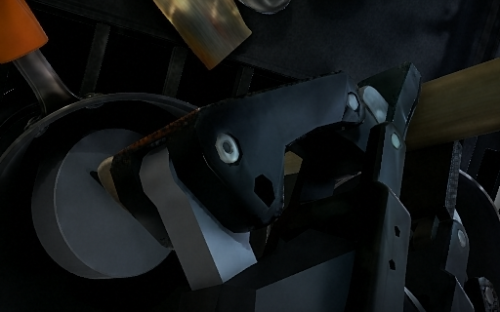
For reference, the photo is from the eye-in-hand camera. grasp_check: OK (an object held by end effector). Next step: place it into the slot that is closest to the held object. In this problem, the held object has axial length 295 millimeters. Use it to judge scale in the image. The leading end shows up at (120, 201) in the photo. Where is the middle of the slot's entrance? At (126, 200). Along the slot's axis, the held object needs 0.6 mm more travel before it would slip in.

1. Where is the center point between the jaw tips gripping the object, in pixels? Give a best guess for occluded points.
(410, 115)

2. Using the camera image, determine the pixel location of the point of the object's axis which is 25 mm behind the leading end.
(141, 195)

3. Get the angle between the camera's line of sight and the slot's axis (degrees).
34

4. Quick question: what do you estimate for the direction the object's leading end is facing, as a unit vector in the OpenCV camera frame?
[-0.67, 0.20, 0.71]

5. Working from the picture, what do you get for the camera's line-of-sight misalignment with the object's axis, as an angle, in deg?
30

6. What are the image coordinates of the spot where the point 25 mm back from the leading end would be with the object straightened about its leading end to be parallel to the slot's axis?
(143, 195)

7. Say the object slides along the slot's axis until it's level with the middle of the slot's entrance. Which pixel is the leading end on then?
(119, 201)

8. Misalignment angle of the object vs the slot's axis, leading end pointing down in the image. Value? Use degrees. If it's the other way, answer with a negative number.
1

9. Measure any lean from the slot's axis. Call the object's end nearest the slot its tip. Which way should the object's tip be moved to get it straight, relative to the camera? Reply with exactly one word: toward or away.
toward

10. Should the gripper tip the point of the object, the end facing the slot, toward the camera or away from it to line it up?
Toward the camera

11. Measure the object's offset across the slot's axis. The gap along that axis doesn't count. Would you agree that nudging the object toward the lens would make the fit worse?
Yes

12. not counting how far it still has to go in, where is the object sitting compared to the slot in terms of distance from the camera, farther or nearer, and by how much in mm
nearer, 5 mm
